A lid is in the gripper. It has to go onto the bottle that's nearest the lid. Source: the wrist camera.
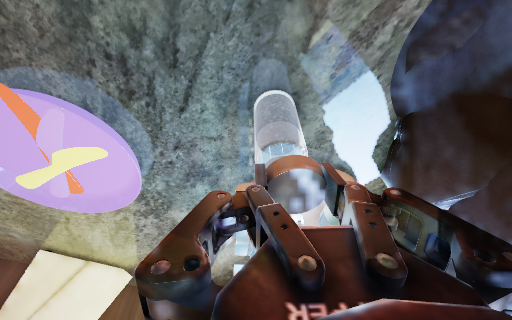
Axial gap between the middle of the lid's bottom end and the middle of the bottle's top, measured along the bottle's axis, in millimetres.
9.2 mm

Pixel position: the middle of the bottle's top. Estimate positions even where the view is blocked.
(283, 171)

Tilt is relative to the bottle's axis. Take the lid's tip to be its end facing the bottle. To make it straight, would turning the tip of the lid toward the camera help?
Yes

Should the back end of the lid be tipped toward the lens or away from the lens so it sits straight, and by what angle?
Away from the lens, 7°

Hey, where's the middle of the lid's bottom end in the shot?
(292, 178)

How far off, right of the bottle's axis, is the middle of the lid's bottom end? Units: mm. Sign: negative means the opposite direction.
5.8

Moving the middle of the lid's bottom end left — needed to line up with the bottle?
yes

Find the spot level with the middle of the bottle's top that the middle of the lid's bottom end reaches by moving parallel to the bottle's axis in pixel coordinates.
(290, 169)

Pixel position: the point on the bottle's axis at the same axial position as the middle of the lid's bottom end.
(284, 181)

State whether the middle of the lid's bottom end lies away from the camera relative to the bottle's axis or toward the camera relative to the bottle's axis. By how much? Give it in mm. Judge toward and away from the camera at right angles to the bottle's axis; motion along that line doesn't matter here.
toward, 2.0 mm

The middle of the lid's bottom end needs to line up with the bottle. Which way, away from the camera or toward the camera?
away

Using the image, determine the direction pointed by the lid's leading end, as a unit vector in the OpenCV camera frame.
[-0.02, -0.61, 0.79]

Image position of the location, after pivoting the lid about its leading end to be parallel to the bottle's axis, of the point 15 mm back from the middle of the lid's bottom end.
(295, 195)

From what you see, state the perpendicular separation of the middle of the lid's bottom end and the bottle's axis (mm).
6.2 mm
